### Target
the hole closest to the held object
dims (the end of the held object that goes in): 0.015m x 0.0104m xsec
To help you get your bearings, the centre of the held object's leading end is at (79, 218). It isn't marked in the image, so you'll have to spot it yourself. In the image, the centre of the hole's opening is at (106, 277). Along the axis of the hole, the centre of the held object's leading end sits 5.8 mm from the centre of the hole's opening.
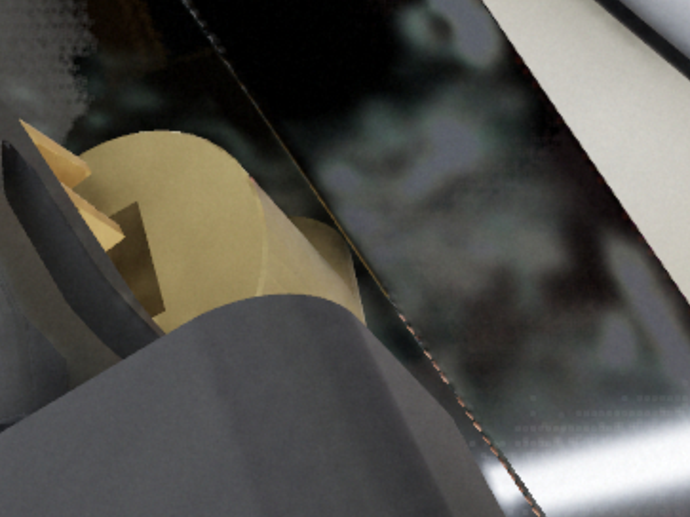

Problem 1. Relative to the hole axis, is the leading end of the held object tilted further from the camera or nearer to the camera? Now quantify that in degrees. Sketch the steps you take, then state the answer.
If it were straight, the held object would be seen about 47° from end-on
It's seen about 36° from end-on
Its tail end leans 47 - 36 = 11° nearer to the camera, so its leading end points further from the camera
=> 11° further
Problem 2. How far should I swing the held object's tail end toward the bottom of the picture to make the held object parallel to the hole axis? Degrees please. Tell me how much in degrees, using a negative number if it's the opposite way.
-6
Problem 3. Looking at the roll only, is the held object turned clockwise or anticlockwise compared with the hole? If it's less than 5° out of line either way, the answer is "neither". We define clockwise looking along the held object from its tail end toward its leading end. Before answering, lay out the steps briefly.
Across its leading end, its midline runs from (53, 237) to (105, 198)
Matched to the hole, that would run from (52, 233) to (106, 202)
So it's rolled about 8° anticlockwise
=> anticlockwise
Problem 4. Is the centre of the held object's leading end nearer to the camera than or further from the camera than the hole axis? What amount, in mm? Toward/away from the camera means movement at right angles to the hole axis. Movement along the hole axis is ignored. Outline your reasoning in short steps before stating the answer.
Leading end at (79, 218), hole at (106, 277)
Gap along the axis ≈ 5.8 mm
Pushed straight in, it lands at (99, 236)
Its miss has a component of 31.0 px further from the camera
Scale that way ≈ 4.62 px/mm
Offset = 31.0 / 4.62 = 6.7 mm
=> 6.7 mm further
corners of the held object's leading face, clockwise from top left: (36, 200), (86, 162), (125, 237), (72, 276)
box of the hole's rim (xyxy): [53, 200, 165, 360]
